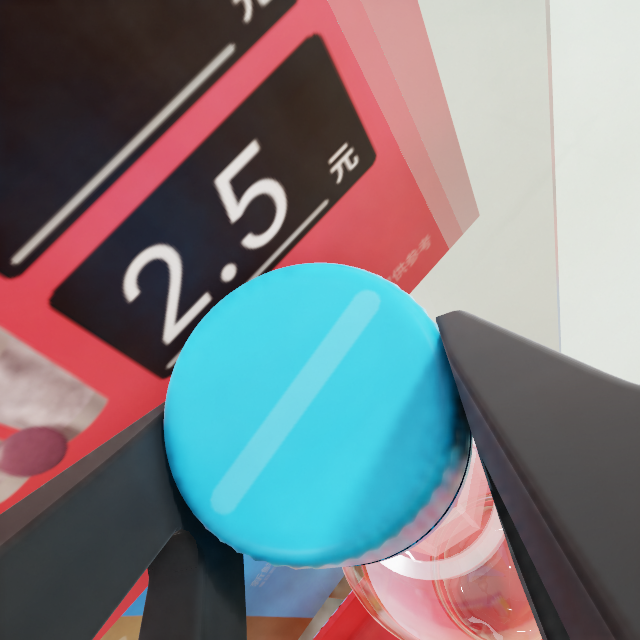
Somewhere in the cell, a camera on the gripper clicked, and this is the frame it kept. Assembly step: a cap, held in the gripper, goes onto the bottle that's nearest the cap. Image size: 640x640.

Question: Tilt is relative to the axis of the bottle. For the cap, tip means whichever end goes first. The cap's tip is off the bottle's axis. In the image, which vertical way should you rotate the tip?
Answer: Down
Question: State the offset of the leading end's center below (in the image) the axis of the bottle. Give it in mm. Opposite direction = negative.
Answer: 3.0
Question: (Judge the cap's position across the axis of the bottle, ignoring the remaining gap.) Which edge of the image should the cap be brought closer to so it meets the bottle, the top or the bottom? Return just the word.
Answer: top
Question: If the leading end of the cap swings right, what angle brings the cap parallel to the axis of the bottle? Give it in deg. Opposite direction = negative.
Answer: 5
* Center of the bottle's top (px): [402, 466]
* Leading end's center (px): [348, 434]
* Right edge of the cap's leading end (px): [471, 423]
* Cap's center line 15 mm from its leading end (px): [313, 410]
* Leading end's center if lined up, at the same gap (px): [346, 411]
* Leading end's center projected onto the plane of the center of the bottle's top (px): [404, 485]
